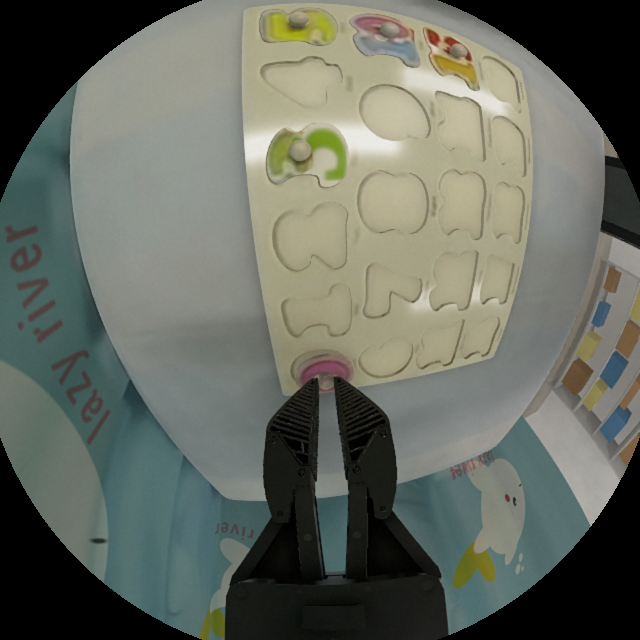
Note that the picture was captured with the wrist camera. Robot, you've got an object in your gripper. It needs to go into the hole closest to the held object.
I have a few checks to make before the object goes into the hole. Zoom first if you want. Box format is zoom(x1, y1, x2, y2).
zoom(260, 310, 400, 450)
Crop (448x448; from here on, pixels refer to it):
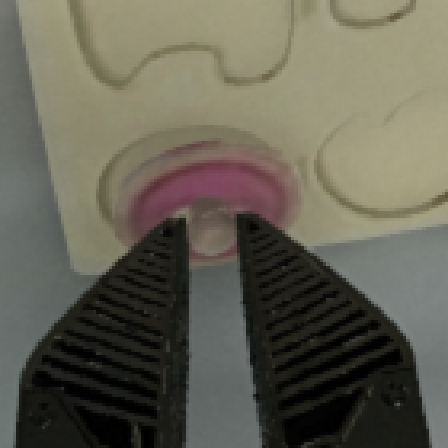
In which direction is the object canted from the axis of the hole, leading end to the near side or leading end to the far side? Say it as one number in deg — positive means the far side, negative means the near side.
-3.3
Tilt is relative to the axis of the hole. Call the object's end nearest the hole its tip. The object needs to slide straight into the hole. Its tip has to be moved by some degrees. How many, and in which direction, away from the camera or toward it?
3.3 degrees, away from the camera.
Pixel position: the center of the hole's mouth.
[191, 192]
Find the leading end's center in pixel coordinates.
[208, 204]
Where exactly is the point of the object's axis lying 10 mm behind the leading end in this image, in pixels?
[215, 236]
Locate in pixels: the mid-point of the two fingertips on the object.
[211, 224]
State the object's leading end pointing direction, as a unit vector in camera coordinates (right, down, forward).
[-0.15, -0.54, 0.83]
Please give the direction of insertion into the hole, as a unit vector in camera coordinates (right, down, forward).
[-0.12, -0.49, 0.86]
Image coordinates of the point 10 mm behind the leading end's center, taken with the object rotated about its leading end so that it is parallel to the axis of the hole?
[214, 234]
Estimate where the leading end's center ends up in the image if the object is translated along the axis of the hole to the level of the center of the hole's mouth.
[205, 189]
